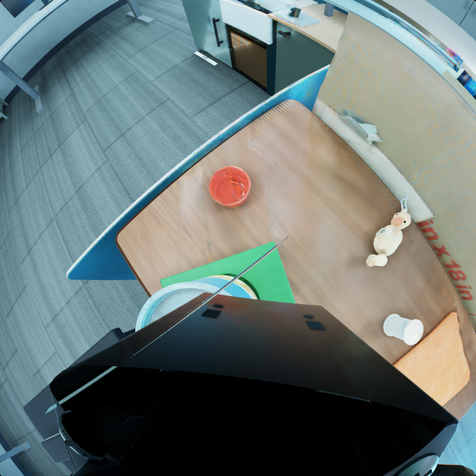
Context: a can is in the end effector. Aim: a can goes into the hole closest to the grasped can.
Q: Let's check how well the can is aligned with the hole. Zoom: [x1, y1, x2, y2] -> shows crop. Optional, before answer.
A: [160, 240, 280, 360]
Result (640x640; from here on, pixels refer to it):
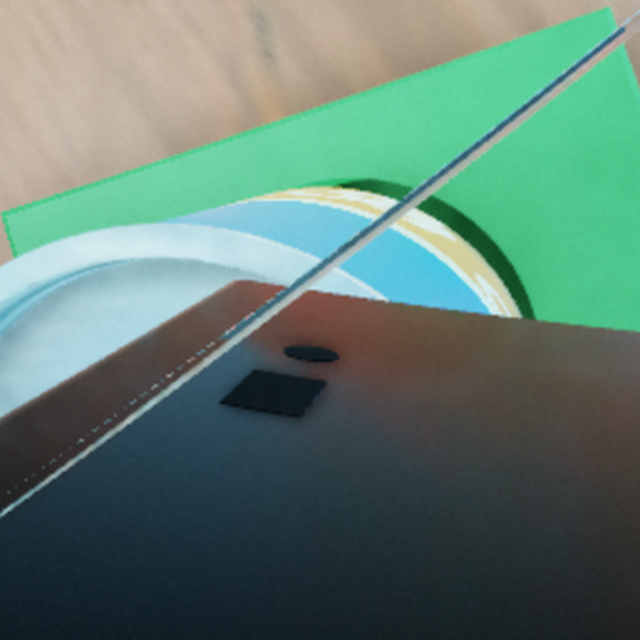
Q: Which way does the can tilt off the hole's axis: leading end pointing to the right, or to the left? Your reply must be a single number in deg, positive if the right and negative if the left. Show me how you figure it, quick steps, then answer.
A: Leading end at (326, 395)
10 mm back along its center line: (314, 410)
If it were straight, that would be at (314, 407)
The difference has a component of 0.6 px to the left
At about 6.86 px/mm, that's 0.6 / 6.86 = 0.1 mm
Its rear end leans asin(0.1 / 10) = 1° that way, so its leading end points to the right
Answer: 1
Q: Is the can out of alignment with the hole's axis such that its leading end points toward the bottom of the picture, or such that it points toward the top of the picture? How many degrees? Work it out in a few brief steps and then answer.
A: Leading end at (326, 395)
10 mm back along its center line: (314, 410)
If it were straight, that would be at (314, 407)
The difference has a component of 3.4 px toward the bottom of the picture
At about 6.73 px/mm, that's 3.4 / 6.73 = 0.5 mm
Its rear end leans asin(0.5 / 10) = 3° that way, so its leading end points toward the top of the picture
Answer: 3° up
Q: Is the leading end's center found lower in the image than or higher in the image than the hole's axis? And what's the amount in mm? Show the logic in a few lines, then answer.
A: Leading end at (326, 395), hole at (353, 363)
Gap along the axis ≈ 27.9 mm
Pushed straight in, it lands at (353, 368)
Its miss has a component of 5.7 px toward the bottom of the picture
Scale that way ≈ 5.62 px/mm
Offset = 5.7 / 5.62 = 1.0 mm
Answer: 1.0 mm lower
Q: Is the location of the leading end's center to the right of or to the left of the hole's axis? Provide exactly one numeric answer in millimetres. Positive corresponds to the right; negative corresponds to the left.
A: 0.0
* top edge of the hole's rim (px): (353, 177)
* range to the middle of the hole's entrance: 21.7 cm
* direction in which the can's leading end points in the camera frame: [0.10, 0.10, 0.99]
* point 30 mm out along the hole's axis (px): (324, 391)
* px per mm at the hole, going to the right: 5.7
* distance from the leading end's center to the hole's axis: 1.0 mm
